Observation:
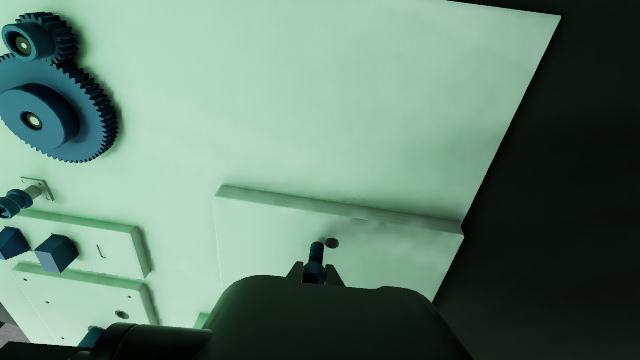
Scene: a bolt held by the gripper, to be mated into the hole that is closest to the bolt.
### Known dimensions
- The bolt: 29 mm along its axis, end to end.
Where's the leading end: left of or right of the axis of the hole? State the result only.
Left
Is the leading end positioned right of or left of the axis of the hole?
Left
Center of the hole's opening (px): (331, 243)
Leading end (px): (317, 245)
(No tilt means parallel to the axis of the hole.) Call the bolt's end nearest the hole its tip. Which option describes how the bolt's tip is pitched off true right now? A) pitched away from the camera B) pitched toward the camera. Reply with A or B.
A
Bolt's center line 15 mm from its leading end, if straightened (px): (314, 264)
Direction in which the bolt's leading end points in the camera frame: [0.09, -0.48, 0.87]
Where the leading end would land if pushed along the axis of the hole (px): (318, 241)
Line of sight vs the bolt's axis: 41.5 degrees
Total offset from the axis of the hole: 8.7 mm
